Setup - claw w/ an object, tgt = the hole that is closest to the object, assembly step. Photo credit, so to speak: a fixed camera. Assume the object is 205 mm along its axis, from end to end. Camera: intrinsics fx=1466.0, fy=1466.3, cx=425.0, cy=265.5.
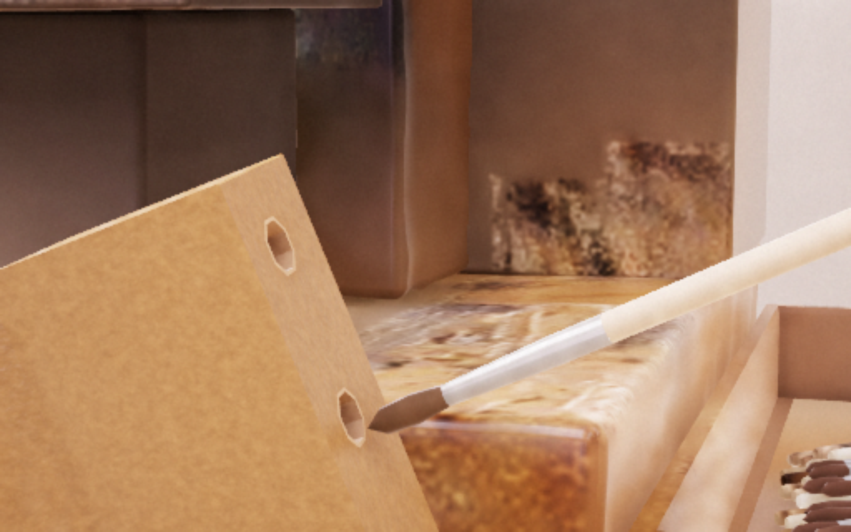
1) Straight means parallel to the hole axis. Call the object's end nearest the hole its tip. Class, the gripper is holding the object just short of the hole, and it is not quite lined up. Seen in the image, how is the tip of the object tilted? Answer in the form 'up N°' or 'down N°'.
down 4.3°
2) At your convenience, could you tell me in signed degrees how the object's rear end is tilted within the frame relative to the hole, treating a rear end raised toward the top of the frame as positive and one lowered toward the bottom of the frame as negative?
+4.3°
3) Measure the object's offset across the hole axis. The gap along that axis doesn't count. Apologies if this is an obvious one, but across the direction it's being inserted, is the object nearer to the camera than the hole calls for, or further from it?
further
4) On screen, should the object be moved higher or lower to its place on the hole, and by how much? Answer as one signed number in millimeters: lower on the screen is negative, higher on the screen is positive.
+3.1 mm
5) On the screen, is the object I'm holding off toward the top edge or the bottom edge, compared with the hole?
bottom
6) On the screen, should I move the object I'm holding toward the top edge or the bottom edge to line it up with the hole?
top
